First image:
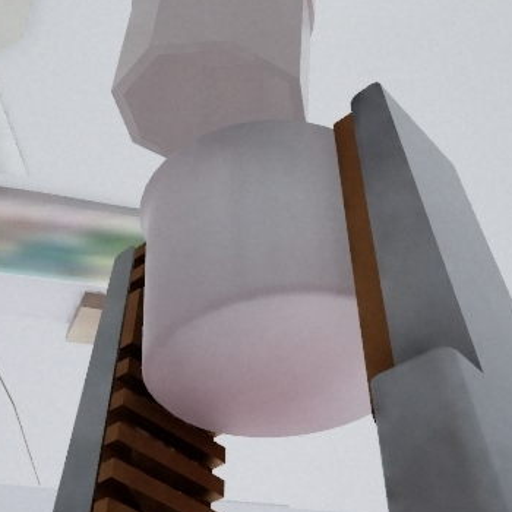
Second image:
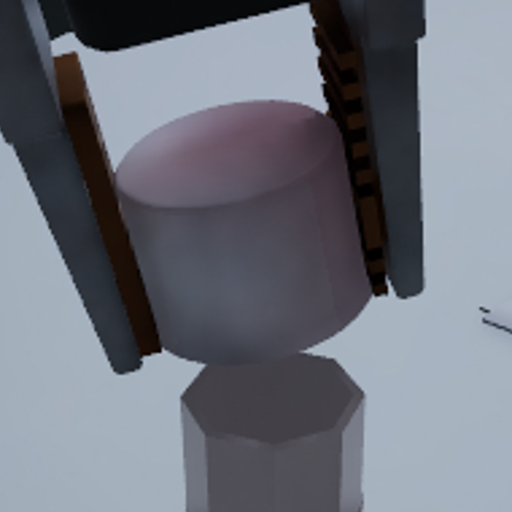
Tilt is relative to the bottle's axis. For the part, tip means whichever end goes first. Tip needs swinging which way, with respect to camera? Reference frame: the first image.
Toward the camera.

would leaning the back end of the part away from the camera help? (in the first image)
yes

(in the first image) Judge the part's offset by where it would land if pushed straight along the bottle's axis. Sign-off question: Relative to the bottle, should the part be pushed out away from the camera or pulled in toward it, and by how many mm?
In toward the camera, 8.7 mm

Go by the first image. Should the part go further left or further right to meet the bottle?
left

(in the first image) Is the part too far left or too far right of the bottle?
right

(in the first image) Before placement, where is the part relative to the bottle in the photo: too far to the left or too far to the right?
It's too far to the right.

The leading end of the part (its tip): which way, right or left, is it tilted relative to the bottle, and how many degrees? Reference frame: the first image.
Left, 7°

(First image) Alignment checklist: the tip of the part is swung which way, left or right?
left

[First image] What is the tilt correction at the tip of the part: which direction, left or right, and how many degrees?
Right, 7°
